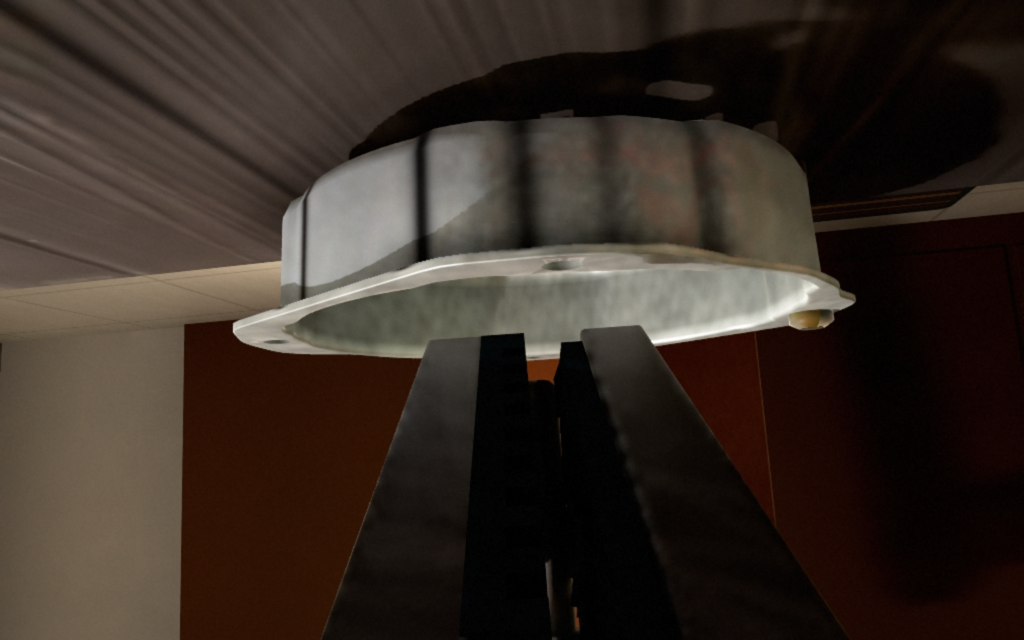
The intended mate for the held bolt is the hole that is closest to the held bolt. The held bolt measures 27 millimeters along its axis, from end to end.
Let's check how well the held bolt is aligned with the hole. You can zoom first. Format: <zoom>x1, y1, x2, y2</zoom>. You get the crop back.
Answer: <zoom>170, 70, 720, 620</zoom>
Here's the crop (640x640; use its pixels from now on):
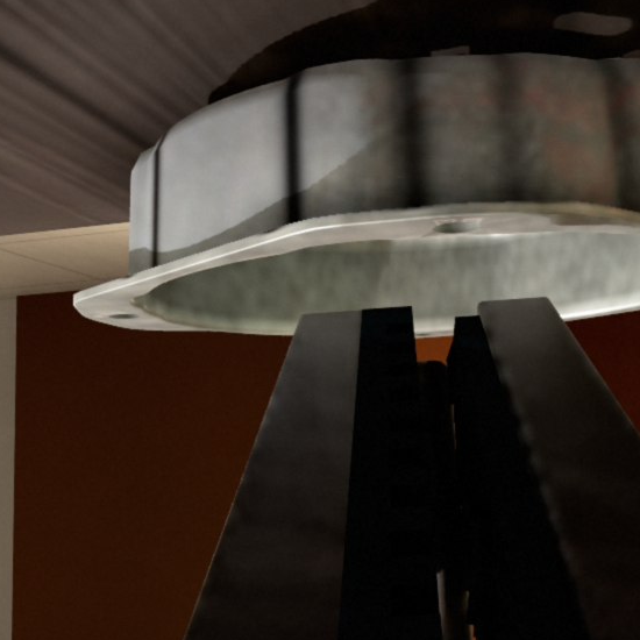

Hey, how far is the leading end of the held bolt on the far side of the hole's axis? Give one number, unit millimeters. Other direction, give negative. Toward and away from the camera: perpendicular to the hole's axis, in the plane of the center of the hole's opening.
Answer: -3.5

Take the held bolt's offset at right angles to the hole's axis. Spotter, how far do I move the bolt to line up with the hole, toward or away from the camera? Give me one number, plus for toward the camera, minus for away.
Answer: -3.5 mm

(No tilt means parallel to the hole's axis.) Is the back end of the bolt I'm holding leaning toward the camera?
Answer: Yes.

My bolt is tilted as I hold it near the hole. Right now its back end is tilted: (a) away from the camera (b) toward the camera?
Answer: b

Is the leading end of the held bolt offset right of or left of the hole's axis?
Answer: Left

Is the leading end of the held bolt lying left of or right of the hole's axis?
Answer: Left

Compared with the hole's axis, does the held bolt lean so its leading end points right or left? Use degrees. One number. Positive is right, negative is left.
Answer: -1

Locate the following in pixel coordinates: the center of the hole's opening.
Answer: [456, 227]

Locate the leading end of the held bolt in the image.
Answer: [426, 363]

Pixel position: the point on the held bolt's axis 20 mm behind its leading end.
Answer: [443, 594]

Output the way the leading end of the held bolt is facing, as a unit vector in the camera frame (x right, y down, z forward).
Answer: [-0.07, -0.97, 0.25]

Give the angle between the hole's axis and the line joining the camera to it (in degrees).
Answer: 77 degrees

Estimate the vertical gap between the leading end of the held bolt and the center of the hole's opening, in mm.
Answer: 13.2 mm

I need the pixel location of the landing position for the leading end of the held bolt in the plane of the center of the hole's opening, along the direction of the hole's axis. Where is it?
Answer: [417, 221]

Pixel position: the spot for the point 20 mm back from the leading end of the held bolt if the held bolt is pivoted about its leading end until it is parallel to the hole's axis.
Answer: [440, 592]
